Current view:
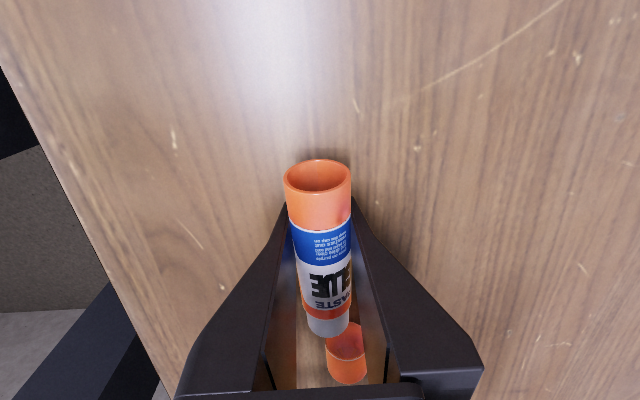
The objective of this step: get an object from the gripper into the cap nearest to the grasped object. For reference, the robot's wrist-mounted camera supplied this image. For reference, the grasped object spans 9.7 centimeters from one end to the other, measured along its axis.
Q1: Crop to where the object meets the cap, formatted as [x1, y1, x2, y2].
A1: [230, 130, 500, 400]
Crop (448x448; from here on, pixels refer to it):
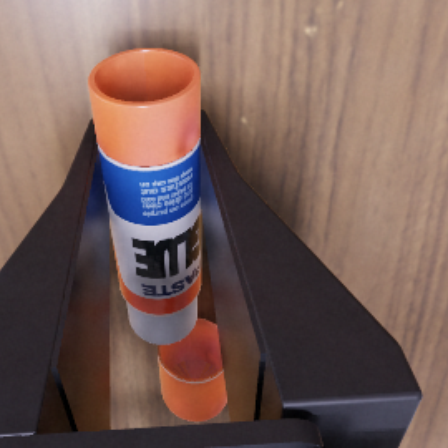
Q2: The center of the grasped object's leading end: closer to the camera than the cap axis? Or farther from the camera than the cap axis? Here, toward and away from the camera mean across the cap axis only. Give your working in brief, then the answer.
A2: Leading end at (163, 312), cap at (193, 347)
Gap along the axis ≈ 23.1 mm
Pushed straight in, it lands at (166, 355)
Its miss has a component of 6.8 px closer to the camera
Scale that way ≈ 2.39 px/mm
Offset = 6.8 / 2.39 = 2.8 mm
So: closer
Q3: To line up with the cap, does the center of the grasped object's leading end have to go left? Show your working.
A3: Leading end at (163, 312), cap at (193, 347)
Gap along the axis ≈ 23.1 mm
Pushed straight in, it lands at (166, 355)
Its miss has a component of 27.8 px left
Scale that way ≈ 2.68 px/mm
Offset = 27.8 / 2.68 = 10.4 mm
So: no
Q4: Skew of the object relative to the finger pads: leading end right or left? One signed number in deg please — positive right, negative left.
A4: -1
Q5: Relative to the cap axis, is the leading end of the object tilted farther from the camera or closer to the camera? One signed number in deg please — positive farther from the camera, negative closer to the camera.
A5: 8
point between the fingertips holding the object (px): (153, 130)
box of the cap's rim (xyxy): [160, 319, 227, 378]
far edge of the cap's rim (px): (191, 319)
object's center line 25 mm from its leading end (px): (159, 266)
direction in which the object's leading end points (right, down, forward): [0.06, 0.81, 0.58]
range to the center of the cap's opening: 20.7 cm
